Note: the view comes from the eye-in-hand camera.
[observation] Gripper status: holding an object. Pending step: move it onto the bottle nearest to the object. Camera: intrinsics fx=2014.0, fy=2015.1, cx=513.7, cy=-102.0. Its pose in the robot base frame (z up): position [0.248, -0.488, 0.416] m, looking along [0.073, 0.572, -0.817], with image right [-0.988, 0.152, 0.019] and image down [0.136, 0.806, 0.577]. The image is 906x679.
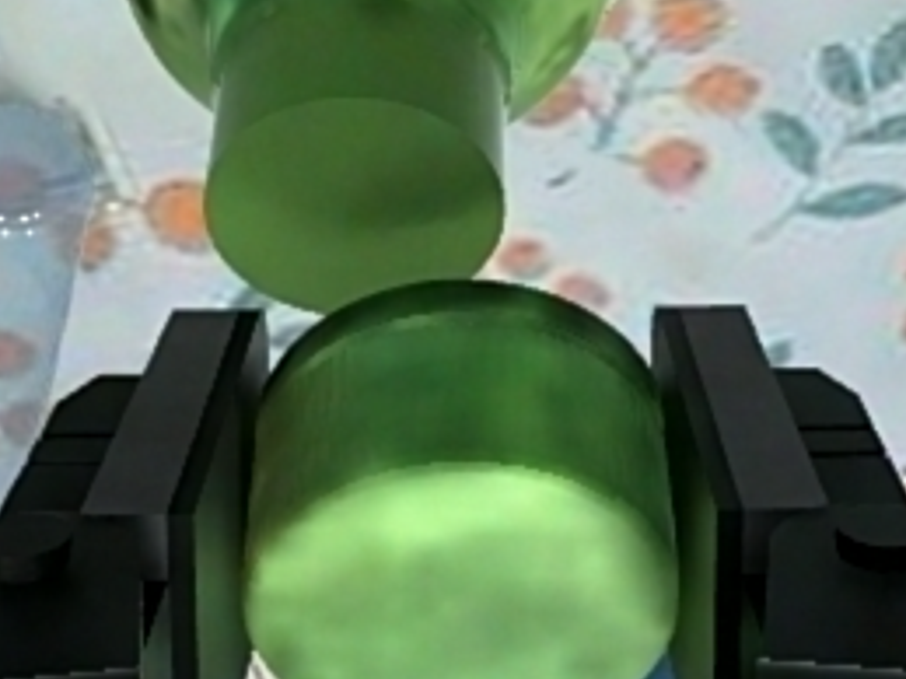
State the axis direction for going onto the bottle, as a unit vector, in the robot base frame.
[0.00, 0.00, -1.00]
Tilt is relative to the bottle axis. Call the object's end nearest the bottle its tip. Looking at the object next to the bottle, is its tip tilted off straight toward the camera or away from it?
Its tip is tilted off away from the camera.
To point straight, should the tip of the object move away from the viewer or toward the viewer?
toward
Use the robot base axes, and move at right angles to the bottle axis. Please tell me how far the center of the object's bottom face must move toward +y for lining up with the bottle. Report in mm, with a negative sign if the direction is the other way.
-2
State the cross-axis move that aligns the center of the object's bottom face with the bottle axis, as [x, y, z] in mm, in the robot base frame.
[8.8, -1.6, 0.0]
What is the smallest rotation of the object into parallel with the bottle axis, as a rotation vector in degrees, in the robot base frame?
[-4, 1, 0]
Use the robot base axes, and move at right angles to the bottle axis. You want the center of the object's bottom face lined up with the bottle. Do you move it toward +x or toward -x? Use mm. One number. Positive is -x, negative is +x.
-9
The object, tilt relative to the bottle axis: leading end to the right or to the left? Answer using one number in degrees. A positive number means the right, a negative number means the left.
0
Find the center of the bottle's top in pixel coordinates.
(354, 213)
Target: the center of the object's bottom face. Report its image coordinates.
(461, 430)
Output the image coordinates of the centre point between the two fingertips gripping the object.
(461, 465)
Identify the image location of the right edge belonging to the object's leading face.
(665, 434)
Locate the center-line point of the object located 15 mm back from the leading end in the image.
(461, 595)
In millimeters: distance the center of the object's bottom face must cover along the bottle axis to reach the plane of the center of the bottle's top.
23 mm
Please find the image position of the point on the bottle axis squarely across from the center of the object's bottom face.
(340, 430)
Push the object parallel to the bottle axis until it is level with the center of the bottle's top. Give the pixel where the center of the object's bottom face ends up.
(462, 213)
